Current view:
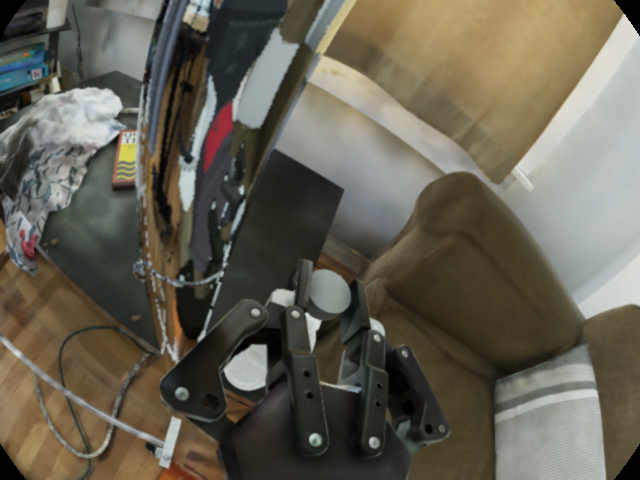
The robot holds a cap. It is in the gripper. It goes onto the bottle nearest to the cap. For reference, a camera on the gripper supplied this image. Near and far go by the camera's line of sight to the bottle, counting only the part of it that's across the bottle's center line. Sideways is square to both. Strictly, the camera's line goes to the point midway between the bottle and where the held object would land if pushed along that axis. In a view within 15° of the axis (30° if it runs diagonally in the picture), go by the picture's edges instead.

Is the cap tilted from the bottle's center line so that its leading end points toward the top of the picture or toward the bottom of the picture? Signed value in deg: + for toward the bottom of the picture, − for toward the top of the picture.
0

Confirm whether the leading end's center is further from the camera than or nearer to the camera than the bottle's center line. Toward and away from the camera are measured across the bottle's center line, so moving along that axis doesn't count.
further

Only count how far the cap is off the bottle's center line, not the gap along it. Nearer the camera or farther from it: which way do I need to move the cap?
Nearer the camera.

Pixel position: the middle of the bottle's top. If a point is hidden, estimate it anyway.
(306, 315)

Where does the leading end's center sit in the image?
(320, 299)

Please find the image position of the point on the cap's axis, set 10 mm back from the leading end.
(328, 291)

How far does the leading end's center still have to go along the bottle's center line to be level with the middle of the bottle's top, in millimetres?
21 mm

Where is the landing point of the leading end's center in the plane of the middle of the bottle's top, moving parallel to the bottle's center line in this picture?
(307, 312)
